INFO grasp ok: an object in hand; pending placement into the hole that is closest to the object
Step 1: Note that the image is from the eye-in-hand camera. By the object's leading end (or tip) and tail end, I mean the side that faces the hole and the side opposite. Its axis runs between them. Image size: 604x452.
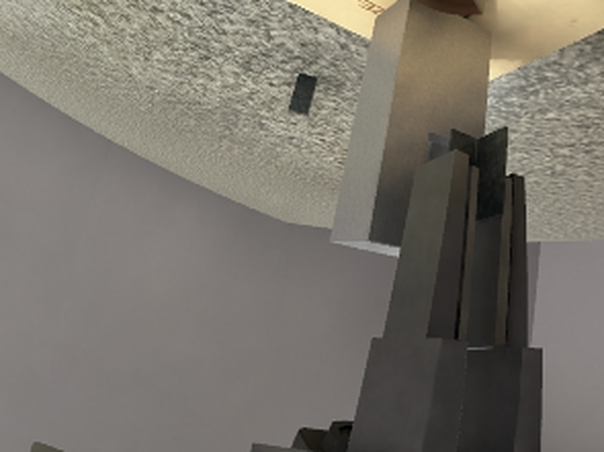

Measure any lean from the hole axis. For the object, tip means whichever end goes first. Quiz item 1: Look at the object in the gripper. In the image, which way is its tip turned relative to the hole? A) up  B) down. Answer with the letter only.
B
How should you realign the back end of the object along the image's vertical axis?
Tilt it down
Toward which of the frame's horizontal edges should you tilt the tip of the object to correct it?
Toward the top edge
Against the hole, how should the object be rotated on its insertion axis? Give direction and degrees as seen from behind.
Anticlockwise 4°
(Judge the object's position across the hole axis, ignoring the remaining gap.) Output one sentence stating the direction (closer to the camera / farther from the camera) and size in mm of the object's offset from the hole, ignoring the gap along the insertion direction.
The object is 9.1 mm closer to the camera.
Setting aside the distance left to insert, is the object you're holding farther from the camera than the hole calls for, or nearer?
Nearer
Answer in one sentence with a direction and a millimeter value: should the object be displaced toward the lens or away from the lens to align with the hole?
It should be displaced 9.1 mm away from the lens.
